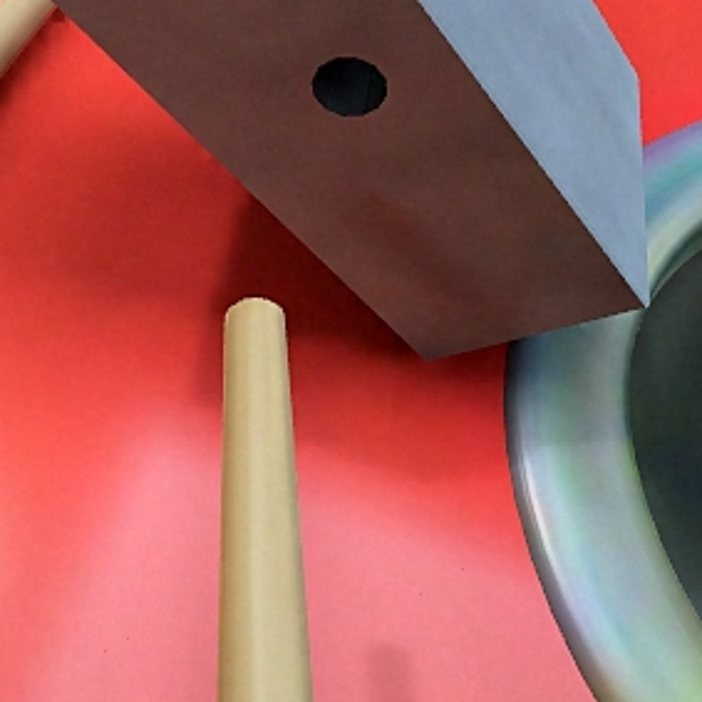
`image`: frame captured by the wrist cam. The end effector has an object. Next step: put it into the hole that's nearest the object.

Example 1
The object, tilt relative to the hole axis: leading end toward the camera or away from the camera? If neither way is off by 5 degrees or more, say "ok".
ok
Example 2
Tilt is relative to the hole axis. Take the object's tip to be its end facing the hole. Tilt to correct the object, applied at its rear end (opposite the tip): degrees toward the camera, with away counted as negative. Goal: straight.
-2°
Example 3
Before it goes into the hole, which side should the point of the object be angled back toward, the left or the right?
It should be angled back toward the right.
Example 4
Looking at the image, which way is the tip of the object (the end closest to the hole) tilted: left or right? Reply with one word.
left
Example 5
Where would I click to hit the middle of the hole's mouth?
(349, 87)
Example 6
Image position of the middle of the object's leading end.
(254, 311)
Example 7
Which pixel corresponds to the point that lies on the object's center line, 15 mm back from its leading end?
(260, 507)
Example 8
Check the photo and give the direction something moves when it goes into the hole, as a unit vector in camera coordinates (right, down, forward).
[0.22, -0.81, 0.54]
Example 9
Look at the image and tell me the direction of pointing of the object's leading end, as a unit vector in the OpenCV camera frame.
[0.01, -0.82, 0.57]
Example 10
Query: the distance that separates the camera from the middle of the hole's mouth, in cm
8.1 cm
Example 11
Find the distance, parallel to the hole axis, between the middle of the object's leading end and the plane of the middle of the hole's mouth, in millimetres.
24.8 mm
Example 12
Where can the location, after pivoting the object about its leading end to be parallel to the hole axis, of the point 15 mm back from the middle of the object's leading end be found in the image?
(207, 505)
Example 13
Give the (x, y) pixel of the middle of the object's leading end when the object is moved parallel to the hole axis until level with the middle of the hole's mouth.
(310, 79)
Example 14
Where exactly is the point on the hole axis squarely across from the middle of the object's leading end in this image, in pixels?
(300, 322)
